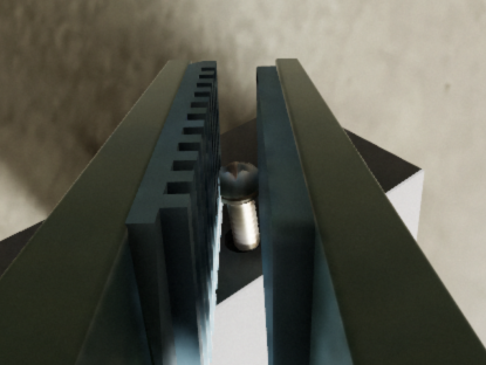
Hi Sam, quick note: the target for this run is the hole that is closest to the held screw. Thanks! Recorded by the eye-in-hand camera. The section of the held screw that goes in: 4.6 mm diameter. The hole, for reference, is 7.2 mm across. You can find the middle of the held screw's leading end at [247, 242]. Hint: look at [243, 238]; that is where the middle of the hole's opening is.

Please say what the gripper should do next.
Shift the held screw 2.0 mm further from the camera. Then push it straight in.
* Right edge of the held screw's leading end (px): [260, 240]
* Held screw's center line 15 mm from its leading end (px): [236, 175]
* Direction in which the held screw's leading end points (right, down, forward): [0.09, 0.80, 0.59]
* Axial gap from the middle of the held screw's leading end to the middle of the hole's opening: 0.6 mm
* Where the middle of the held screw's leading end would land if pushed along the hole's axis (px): [247, 245]
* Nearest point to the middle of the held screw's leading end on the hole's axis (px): [243, 235]
